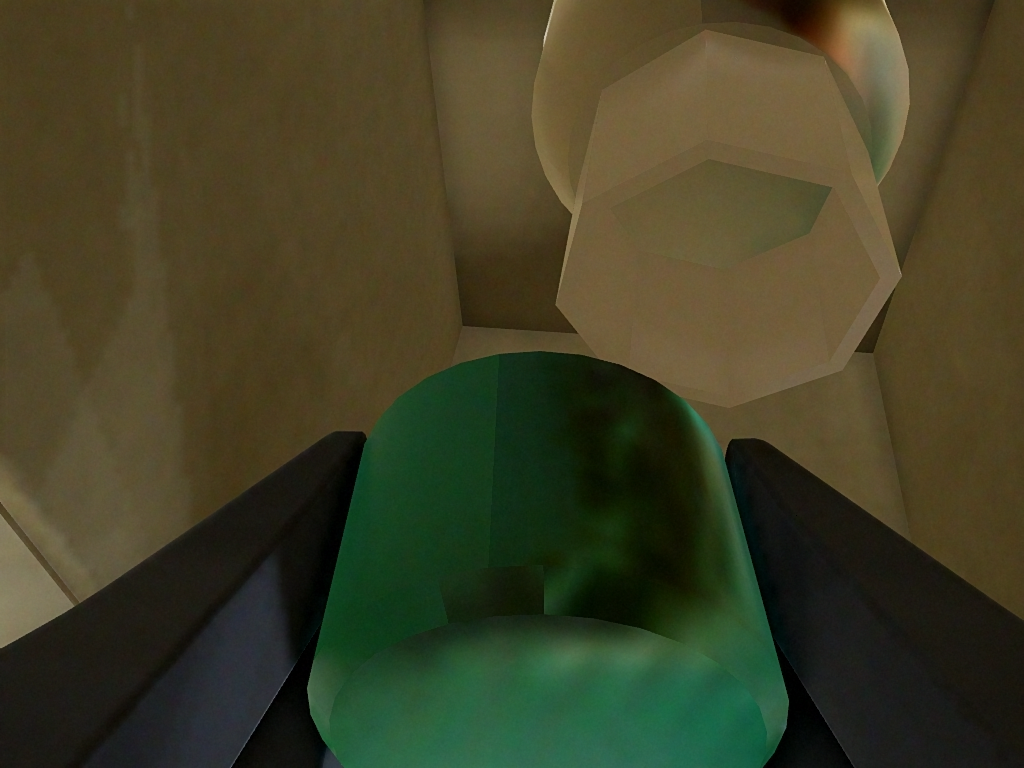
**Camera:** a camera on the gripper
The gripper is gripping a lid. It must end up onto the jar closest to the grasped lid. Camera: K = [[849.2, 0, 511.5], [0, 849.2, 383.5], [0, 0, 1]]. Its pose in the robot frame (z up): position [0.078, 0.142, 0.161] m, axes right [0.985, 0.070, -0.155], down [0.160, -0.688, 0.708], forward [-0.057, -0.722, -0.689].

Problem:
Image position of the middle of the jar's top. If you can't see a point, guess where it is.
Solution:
(719, 292)
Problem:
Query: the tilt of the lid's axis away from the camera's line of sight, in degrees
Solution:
44.7 degrees
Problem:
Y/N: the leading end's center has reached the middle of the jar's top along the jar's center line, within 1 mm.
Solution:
no
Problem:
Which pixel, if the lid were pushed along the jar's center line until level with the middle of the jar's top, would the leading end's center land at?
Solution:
(557, 409)
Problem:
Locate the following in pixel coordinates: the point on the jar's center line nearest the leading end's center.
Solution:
(722, 386)
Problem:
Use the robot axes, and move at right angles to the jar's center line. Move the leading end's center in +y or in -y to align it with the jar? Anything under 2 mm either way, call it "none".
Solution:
+y
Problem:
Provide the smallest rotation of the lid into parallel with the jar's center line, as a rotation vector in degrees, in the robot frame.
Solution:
[9, -6, 0]
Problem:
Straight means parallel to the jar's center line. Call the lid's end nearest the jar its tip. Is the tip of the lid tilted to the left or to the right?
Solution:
The tip is tilted to the left.
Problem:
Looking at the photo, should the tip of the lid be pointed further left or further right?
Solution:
It should be pointed further right.
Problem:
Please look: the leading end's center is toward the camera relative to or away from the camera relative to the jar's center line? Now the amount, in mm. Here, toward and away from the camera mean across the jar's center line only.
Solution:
away, 15.5 mm
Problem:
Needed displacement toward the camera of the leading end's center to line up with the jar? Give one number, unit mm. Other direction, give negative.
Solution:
15.5
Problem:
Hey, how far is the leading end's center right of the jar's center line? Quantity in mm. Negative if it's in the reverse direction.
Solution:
-13.1
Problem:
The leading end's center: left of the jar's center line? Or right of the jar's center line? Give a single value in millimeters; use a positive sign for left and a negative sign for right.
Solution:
13.1
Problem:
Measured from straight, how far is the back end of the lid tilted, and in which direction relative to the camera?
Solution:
8.5°, toward the camera
